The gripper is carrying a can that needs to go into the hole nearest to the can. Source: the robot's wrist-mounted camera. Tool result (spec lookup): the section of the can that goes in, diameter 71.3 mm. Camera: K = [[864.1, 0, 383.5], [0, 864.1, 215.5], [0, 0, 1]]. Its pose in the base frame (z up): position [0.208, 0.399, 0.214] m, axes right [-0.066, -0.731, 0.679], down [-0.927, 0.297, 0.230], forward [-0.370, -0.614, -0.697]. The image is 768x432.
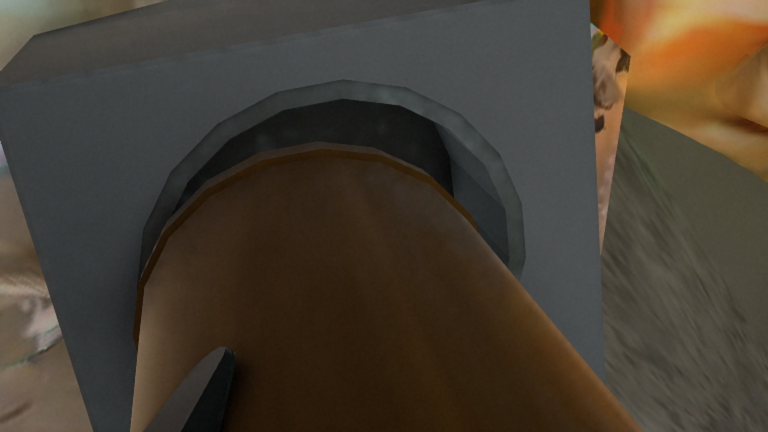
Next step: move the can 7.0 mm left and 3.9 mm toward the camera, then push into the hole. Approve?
No. That move goes the wrong way. Move the can 7.0 mm right and 3.9 mm toward the camera. Then slide it straight in.
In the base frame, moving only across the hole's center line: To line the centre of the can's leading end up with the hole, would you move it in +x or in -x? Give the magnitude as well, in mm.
+x, 5.5 mm
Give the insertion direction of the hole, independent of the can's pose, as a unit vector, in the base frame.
[0.00, -0.50, -0.87]
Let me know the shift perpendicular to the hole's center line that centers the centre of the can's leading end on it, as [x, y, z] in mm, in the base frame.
[5.5, -5.1, 2.9]
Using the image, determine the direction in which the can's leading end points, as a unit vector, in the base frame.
[0.01, -0.51, -0.86]
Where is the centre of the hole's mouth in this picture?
(341, 273)
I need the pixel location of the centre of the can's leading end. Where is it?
(316, 304)
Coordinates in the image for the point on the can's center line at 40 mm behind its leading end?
(350, 415)
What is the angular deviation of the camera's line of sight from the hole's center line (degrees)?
26.4°
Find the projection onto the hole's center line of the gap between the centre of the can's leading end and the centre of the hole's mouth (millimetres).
1.5 mm
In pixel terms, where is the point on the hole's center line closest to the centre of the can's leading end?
(342, 275)
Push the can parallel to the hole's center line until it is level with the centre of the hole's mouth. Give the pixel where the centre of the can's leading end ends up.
(315, 301)
